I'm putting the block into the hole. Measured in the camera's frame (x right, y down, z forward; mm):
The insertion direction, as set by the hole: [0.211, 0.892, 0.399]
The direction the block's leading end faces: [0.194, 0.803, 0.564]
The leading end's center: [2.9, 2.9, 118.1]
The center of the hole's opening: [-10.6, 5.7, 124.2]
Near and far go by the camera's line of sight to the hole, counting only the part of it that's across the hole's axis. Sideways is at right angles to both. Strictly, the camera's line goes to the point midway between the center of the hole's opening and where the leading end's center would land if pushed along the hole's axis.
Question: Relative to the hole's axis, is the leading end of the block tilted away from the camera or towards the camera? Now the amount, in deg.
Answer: away, 10.8 degrees
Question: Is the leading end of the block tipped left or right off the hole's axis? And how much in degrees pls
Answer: right, 0.7 degrees
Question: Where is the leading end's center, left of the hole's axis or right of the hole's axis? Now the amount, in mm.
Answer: right, 13.6 mm
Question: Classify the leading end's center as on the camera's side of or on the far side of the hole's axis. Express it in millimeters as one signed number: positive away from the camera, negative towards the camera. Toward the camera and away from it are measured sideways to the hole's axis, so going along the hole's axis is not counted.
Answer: -6.4
